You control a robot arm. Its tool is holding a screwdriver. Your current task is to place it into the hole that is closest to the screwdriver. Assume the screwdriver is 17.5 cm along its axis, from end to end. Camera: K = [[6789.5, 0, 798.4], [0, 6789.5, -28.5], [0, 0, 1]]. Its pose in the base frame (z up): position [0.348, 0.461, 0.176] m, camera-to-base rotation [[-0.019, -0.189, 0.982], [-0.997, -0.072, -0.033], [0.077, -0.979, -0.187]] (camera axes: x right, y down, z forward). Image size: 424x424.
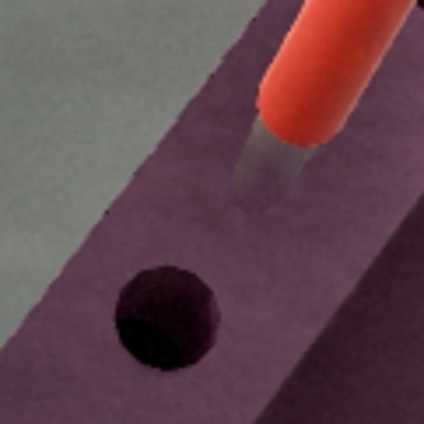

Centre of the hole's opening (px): x=167, y=317
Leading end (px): x=252, y=192
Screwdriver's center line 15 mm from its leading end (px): x=304, y=100
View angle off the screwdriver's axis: 27°
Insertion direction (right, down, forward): [-0.25, 0.28, 0.93]
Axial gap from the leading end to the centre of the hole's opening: 6 mm

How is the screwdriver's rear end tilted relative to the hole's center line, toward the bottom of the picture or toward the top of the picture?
Up

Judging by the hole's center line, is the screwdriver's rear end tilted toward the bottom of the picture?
No

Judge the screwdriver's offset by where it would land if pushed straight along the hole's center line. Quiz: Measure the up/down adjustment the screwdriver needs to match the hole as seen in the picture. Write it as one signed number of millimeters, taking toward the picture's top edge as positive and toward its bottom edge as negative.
-7 mm

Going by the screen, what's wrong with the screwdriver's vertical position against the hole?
It's high

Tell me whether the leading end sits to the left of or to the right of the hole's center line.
Right

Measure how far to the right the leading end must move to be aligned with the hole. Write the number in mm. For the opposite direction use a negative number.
-4

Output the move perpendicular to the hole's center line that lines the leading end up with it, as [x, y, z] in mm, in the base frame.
[-4.3, 3.9, -6.4]

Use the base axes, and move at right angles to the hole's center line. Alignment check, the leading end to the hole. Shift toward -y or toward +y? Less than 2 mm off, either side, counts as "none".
+y

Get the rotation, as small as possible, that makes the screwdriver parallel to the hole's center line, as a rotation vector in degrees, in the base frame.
[1, -9, -3]

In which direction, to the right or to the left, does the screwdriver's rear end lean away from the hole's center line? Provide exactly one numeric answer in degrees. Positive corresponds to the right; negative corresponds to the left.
3

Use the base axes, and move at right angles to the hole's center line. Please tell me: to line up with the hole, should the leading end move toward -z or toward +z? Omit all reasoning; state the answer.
-z

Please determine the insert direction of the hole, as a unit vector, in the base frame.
[0.86, 0.20, -0.46]
